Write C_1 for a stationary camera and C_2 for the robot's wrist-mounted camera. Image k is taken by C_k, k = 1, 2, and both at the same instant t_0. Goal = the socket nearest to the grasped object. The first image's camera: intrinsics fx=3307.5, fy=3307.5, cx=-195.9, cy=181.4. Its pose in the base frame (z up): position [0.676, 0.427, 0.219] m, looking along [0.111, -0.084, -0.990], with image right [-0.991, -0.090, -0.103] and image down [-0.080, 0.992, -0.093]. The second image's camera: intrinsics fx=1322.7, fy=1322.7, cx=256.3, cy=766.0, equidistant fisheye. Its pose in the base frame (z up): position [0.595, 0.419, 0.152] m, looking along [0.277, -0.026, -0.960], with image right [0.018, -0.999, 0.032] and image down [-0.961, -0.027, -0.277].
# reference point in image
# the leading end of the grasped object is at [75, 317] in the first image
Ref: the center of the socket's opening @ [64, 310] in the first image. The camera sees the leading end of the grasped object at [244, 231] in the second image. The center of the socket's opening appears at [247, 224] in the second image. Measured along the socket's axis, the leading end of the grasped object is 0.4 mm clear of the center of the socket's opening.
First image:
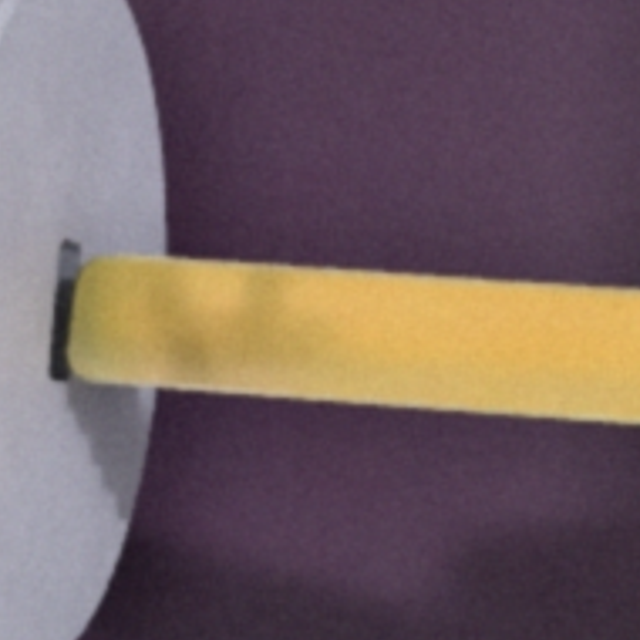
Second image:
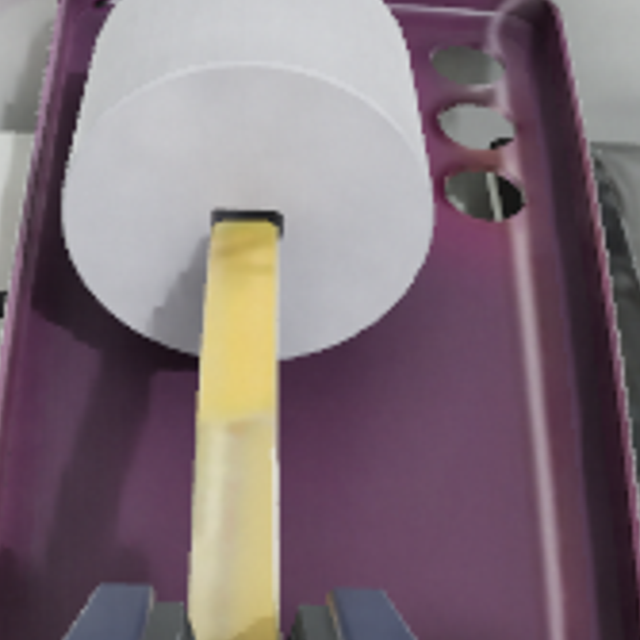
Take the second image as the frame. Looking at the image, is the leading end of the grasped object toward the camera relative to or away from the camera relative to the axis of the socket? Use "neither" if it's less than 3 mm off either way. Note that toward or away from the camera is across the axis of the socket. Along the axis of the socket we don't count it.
neither

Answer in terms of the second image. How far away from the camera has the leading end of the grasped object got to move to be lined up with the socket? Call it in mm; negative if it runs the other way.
0

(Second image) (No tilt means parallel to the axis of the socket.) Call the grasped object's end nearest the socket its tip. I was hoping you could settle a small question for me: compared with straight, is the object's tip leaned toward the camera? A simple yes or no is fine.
No

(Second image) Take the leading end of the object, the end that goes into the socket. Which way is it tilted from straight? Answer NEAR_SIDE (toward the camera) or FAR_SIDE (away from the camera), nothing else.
FAR_SIDE

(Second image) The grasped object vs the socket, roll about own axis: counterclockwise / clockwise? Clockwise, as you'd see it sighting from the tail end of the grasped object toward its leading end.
counterclockwise
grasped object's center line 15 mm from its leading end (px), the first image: [352, 334]
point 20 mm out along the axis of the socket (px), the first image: [451, 337]
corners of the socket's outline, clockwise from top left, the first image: [60, 236], [81, 244], [69, 383], [47, 378]
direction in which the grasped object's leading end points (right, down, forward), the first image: [-0.87, -0.04, 0.48]
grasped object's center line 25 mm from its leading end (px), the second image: [241, 367]
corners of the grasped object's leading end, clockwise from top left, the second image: [210, 220], [275, 217], [277, 241], [213, 245]
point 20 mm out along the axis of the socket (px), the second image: [244, 349]
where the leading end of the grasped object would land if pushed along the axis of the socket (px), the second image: [244, 228]
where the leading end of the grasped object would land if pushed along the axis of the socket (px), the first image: [67, 316]
